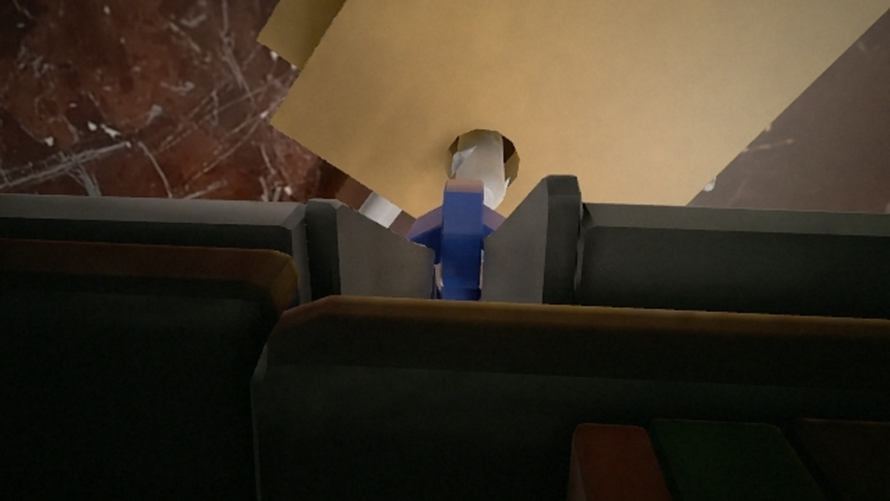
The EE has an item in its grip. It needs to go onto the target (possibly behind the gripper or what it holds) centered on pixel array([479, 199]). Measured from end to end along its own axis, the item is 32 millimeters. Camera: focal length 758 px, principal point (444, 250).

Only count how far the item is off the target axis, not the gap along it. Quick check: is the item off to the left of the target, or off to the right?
It's off to the left.

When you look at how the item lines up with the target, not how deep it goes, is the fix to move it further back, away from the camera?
No

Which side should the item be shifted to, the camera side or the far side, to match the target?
The camera side, 4.0 mm.

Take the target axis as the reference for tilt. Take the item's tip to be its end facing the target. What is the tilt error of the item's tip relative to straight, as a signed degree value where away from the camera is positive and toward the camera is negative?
+13°

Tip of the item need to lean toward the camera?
Yes

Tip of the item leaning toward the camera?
No
